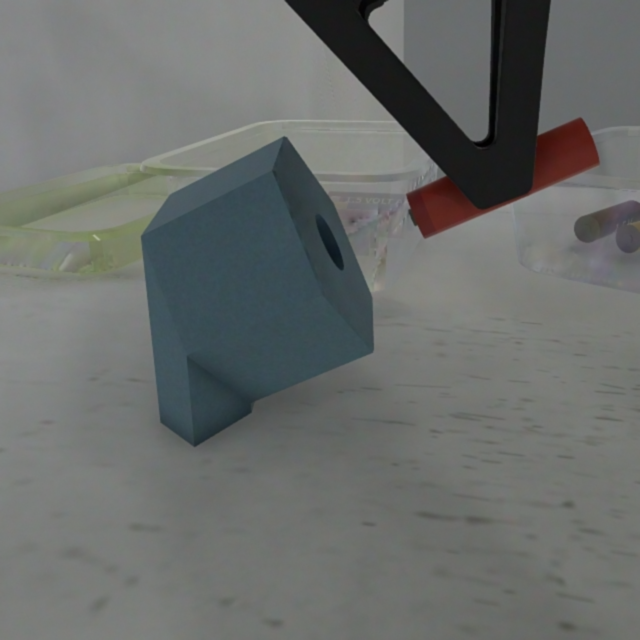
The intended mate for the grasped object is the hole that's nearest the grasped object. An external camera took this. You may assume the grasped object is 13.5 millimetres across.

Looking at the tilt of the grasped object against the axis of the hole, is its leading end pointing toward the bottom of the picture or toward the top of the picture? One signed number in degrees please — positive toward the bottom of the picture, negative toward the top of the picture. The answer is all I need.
-1
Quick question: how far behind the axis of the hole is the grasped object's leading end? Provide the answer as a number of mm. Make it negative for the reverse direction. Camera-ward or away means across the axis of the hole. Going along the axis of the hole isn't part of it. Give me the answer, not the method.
4
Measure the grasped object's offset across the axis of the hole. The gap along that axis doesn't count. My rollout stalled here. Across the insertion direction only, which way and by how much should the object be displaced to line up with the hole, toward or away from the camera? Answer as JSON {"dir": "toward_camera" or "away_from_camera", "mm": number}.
{"dir": "toward_camera", "mm": 4}
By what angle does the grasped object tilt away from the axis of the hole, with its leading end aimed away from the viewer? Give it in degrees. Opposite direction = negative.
-1
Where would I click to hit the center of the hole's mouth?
(329, 241)
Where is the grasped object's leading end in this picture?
(411, 218)
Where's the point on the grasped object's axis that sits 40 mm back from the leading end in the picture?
(553, 156)
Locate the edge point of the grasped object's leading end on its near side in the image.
(409, 219)
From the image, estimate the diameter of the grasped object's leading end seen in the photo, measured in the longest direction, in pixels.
50 px
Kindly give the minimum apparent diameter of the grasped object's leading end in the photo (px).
4 px
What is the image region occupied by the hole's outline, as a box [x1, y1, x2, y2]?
[315, 212, 343, 270]
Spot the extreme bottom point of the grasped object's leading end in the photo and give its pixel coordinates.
(421, 240)
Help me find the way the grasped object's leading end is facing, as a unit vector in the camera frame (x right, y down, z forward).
[-0.90, 0.37, 0.24]
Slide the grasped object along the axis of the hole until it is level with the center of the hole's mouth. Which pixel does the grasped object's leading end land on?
(337, 251)
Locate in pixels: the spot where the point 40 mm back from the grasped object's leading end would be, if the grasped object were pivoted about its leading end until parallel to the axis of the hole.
(552, 153)
